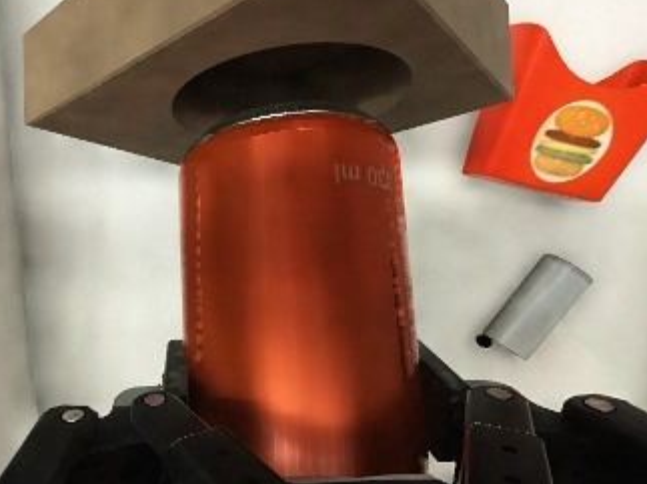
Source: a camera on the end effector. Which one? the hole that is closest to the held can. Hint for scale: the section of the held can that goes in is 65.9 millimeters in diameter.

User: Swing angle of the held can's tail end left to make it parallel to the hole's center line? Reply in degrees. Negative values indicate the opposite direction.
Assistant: +1

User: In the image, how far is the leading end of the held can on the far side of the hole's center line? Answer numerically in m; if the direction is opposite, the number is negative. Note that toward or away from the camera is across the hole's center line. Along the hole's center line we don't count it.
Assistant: +0.0121

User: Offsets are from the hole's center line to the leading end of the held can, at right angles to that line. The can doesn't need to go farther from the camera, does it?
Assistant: No, it doesn't.

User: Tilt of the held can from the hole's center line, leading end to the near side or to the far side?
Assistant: far side

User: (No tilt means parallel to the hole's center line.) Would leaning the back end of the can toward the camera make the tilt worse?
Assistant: Yes
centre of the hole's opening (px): (285, 103)
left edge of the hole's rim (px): (174, 117)
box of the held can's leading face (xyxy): [194, 96, 375, 173]
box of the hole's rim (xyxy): [171, 42, 412, 143]
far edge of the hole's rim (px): (286, 141)
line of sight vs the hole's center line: 68 degrees
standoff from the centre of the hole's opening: 0.0069 m
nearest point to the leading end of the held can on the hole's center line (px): (286, 127)
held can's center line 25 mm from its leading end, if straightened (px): (284, 220)
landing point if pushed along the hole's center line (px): (280, 120)
